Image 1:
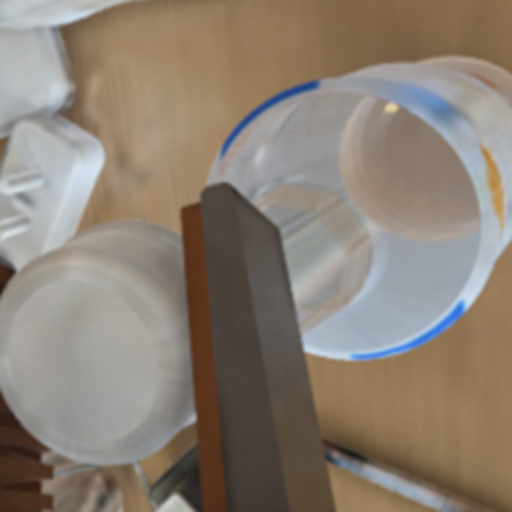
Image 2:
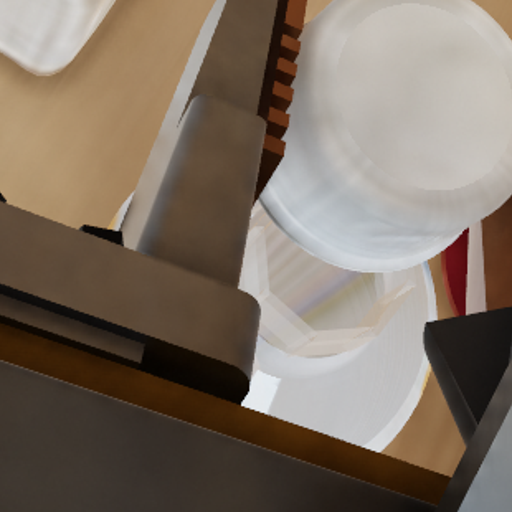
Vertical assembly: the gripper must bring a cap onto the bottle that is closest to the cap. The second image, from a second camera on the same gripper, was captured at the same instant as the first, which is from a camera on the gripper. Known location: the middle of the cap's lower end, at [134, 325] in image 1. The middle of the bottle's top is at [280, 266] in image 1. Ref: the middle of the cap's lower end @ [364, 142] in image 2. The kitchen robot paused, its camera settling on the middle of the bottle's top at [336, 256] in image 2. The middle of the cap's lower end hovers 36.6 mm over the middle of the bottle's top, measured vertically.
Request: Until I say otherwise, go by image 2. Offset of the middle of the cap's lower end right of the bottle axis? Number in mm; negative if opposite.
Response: -8

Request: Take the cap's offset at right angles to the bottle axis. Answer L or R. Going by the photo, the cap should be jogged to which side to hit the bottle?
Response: R

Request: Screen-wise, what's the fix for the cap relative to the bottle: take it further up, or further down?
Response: Take it further down on the screen.

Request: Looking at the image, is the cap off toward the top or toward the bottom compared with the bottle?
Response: It's off toward the top of the image.

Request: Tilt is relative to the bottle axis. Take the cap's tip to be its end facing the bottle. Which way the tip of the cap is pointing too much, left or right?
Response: It points too much to the left.

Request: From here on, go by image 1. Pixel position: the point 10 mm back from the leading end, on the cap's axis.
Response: [104, 346]

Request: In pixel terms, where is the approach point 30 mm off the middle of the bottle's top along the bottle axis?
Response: [213, 315]

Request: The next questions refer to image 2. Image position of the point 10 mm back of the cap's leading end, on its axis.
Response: [400, 115]

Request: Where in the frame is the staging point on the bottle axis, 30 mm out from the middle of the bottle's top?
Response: [409, 198]

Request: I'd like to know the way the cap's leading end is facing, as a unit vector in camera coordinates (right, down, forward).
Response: [-0.45, 0.38, 0.81]

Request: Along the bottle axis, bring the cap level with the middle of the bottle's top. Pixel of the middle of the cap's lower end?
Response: [282, 222]

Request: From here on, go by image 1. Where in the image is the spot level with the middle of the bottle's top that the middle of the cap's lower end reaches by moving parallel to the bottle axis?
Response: [230, 265]
